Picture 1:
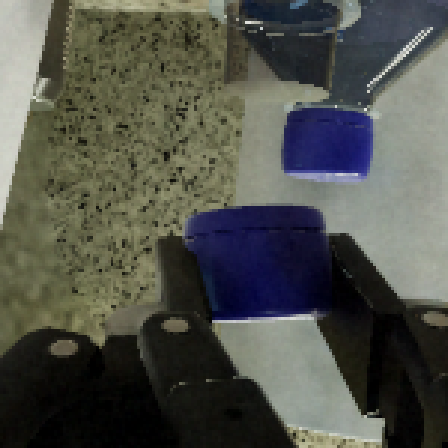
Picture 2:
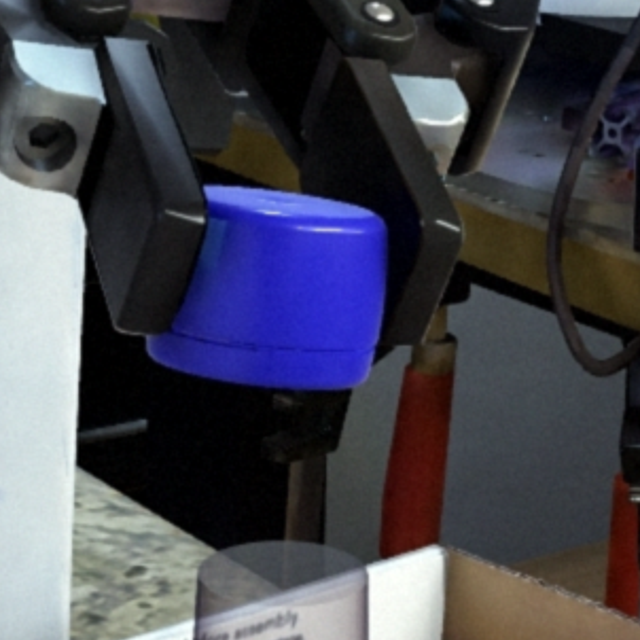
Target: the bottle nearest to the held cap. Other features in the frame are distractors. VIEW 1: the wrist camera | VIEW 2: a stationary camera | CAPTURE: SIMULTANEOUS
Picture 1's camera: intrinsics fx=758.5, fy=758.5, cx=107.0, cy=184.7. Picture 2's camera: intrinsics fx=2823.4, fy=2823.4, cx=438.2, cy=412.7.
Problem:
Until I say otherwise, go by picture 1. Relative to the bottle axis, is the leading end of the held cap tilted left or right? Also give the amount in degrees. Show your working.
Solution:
Leading end at (252, 215)
20 mm back along its center line: (259, 310)
If it were straight, that would be at (242, 309)
The difference has a component of 16.3 px right
At about 4.86 px/mm, that's 16.3 / 4.86 = 3.4 mm
Its back end leans asin(3.4 / 20) = 10° that way, so its leading end points left
Final answer: 10° left
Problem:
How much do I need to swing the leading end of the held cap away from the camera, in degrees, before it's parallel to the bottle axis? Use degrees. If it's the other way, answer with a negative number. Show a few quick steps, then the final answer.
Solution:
If it were straight, the held cap would be seen about 86° from end-on
It's seen about 82° from end-on
Its back end leans 86 - 82 = 4° towards the camera, so its leading end points away from the camera
Final answer: -4
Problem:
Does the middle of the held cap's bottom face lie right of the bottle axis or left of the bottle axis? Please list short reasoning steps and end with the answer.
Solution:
Leading end at (252, 215), bottle at (275, 92)
Gap along the axis ≈ 28.0 mm
Pushed straight on, it lands at (264, 87)
Its miss has a component of 11.3 px left
Scale that way ≈ 4.66 px/mm
Offset = 11.3 / 4.66 = 2.4 mm
Final answer: left
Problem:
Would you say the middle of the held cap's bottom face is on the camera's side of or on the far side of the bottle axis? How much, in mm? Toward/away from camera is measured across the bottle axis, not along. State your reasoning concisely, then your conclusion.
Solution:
Picture 1: leading end at (252, 215), bottle at (275, 92)
Picture 2: leading end at (257, 367), bottle at (283, 572)
Let g be the gap along the axis, d the offset away from picture 1's camera, and s the offset to the right in picture 1
s ≈ -2.4 mm
In picture 1 it looks 26.4 mm out along the axis: 0.97 g + 0.22 d = 26.4
In picture 2 it looks 26.6 mm out along the axis: 0.92 g - 0.33 d + 0.2 s = 26.6
Solving: g = 28.1 mm, d = -3.8 mm
Final answer: 3.8 mm to the camera's side
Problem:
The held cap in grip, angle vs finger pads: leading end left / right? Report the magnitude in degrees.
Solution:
1° left
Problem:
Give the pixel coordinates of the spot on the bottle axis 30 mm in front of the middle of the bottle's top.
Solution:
(262, 227)
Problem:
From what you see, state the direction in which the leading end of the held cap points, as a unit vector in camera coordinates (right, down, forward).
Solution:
[-0.04, -0.98, 0.19]
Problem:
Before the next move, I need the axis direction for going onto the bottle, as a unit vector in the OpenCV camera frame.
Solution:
[0.11, -0.99, 0.09]
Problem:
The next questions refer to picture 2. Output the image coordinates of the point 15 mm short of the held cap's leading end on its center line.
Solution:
(271, 253)
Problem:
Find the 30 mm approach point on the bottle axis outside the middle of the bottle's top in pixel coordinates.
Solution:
(288, 357)
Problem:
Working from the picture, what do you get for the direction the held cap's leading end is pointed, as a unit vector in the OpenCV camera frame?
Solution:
[-0.13, 0.98, 0.17]
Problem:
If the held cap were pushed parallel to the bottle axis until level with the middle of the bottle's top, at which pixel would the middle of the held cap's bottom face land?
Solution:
(253, 566)
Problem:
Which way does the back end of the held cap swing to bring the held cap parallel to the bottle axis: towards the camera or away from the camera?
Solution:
towards
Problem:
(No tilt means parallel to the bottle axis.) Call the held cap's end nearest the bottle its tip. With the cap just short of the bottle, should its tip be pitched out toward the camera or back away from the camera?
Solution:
Back away from the camera
